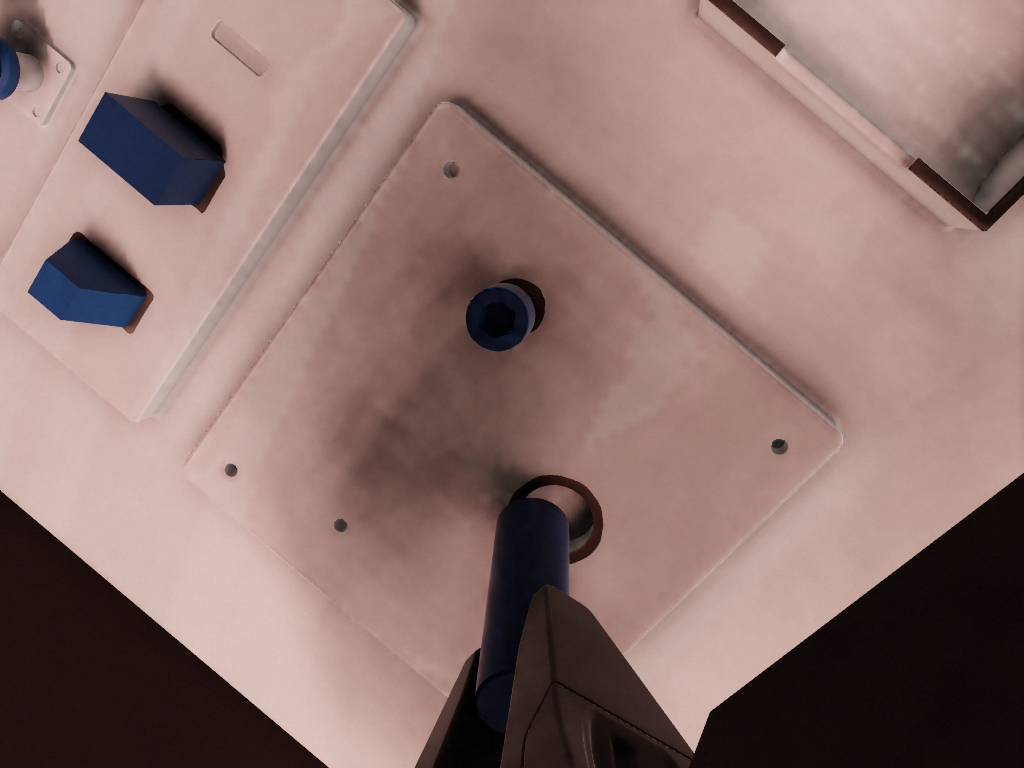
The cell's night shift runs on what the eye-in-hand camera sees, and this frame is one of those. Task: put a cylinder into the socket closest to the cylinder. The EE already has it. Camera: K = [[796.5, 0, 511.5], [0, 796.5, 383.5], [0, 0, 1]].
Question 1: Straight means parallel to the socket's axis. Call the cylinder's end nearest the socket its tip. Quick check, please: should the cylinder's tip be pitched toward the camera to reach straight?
No
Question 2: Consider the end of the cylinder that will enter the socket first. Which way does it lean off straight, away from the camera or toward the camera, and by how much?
Toward the camera, 10°
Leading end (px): (532, 526)
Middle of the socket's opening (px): (555, 520)
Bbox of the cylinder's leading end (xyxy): [496, 496, 569, 555]
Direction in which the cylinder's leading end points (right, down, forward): [0.06, -0.45, 0.89]
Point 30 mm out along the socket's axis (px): (533, 582)
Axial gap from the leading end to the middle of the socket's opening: 5 mm
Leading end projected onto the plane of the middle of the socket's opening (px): (536, 517)
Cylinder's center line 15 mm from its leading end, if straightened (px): (520, 555)
